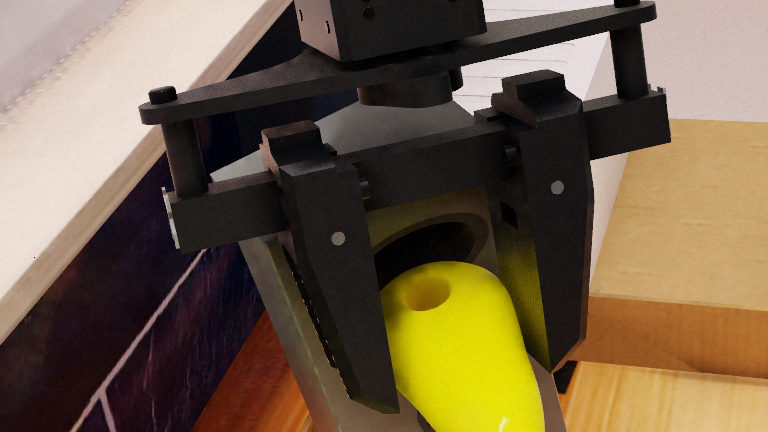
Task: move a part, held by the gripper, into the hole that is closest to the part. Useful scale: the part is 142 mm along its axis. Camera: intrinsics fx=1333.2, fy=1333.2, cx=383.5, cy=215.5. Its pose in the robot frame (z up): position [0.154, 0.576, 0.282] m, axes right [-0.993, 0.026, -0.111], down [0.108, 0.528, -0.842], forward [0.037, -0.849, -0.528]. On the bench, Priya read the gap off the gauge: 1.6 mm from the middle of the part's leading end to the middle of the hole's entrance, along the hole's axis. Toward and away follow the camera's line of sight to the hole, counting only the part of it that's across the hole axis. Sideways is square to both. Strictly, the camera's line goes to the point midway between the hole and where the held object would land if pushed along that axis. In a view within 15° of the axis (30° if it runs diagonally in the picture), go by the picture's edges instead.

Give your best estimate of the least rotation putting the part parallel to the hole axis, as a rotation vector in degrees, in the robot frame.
[10, 5, 6]
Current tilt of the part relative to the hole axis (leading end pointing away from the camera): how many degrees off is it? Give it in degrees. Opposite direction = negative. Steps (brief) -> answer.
Leading end at x=413, y=276
30 mm back along its center line: x=466, y=373
If it were straight, that would be at x=479, y=347
The difference has a component of 13.0 px further from the camera
At about 3.53 px/mm, that's 13.0 / 3.53 = 3.7 mm
Its tail end leans asin(3.7 / 30) = 7° that way, so its leading end points nearer to the camera
=> -7
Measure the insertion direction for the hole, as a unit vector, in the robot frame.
[0.40, -0.91, 0.00]
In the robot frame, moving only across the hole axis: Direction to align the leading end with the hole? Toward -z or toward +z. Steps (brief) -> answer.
Move to the right ≈ 1.1 mm, along [-0.80, -0.35, 0.49]
Move further from the camera ≈ -1.3 mm, along [-0.45, -0.20, -0.87]
z: 1.1 × 0.49 + -1.3 × -0.87 = 1.7 mm
=> +z
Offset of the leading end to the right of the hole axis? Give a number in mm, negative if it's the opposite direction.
-1.1
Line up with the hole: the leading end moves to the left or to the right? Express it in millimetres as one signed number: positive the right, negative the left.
1.1
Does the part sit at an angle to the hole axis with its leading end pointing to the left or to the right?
right
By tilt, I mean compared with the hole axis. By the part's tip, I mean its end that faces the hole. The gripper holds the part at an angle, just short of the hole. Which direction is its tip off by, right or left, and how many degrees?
Right, 11 degrees
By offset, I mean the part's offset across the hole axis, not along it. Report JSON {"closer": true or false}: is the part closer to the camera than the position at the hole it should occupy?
{"closer": false}
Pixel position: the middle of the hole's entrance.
x=410, y=266
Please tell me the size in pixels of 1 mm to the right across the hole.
4.5
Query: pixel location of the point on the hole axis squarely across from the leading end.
x=413, y=269
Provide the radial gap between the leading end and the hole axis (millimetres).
1.7 mm
